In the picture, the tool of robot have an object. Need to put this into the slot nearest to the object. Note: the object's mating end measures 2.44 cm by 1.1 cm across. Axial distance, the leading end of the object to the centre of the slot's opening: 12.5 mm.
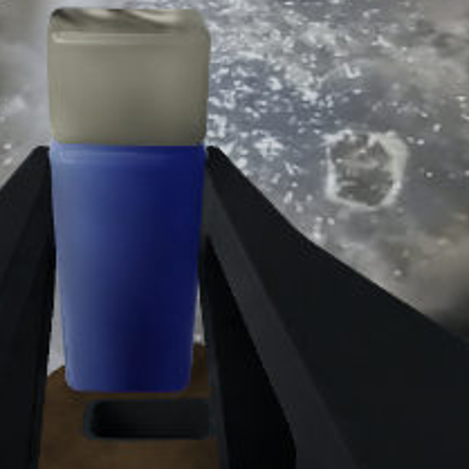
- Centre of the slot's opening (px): (150, 419)
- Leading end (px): (127, 377)
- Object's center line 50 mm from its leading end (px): (132, 187)
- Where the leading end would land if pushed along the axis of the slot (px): (131, 417)
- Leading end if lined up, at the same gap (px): (147, 379)

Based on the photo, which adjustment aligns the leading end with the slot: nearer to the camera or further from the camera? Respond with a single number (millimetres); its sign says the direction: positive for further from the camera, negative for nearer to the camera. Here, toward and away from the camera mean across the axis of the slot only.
-1.0

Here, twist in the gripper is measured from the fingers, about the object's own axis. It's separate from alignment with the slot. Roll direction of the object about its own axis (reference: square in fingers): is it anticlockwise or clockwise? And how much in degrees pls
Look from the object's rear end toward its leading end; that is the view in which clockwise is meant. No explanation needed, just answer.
Clockwise, 2°

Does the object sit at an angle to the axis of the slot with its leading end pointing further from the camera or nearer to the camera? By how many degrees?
Further, 9°

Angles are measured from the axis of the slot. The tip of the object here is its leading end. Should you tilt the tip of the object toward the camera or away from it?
toward
